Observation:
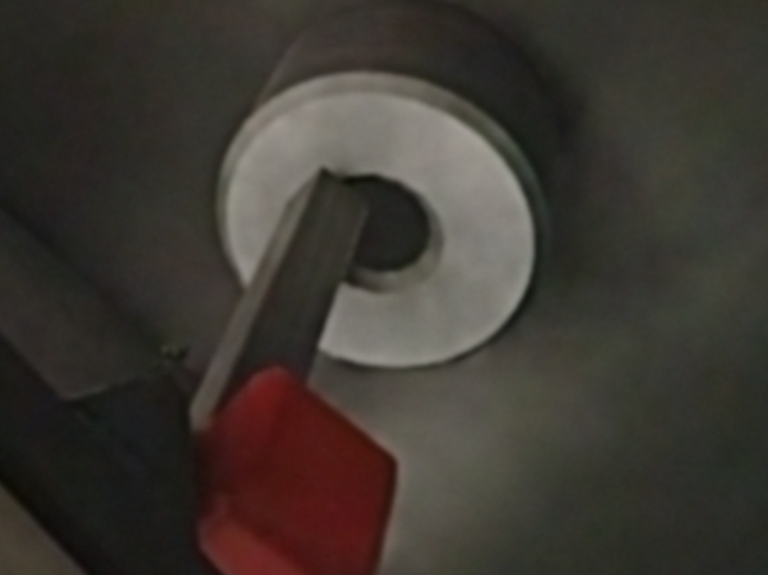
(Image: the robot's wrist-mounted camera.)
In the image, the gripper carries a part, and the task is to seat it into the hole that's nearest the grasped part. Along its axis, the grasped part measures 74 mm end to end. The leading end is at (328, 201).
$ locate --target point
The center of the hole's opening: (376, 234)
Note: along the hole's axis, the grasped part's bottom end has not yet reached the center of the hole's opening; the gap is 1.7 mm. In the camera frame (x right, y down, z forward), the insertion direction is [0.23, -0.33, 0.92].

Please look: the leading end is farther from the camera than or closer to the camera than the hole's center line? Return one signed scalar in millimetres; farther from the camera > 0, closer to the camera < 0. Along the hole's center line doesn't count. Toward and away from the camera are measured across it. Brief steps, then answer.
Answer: Leading end at (328, 201), hole at (376, 234)
Gap along the axis ≈ 1.7 mm
Pushed straight in, it lands at (331, 194)
Its miss has a component of 21.6 px closer to the camera
Scale that way ≈ 6.65 px/mm
Offset = 21.6 / 6.65 = 3.2 mm
=> -3.2
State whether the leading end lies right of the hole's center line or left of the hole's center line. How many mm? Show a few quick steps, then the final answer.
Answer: Leading end at (328, 201), hole at (376, 234)
Gap along the axis ≈ 1.7 mm
Pushed straight in, it lands at (331, 194)
Its miss has a component of 55.6 px left
Scale that way ≈ 7.79 px/mm
Offset = 55.6 / 7.79 = 7.1 mm
=> Left, 7.1 mm
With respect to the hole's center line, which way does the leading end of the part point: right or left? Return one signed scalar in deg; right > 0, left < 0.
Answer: 0
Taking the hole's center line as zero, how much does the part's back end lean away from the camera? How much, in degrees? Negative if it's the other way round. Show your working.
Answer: Leading end at (328, 201)
50 mm back along its center line: (213, 480)
If it were straight, that would be at (218, 472)
The difference has a component of 9.3 px farther from the camera
At about 8.41 px/mm, that's 9.3 / 8.41 = 1.1 mm
Its back end leans asin(1.1 / 50) = 1° that way, so its leading end points closer to the camera
=> 1
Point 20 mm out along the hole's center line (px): (347, 325)
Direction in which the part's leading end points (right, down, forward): [0.24, -0.35, 0.91]
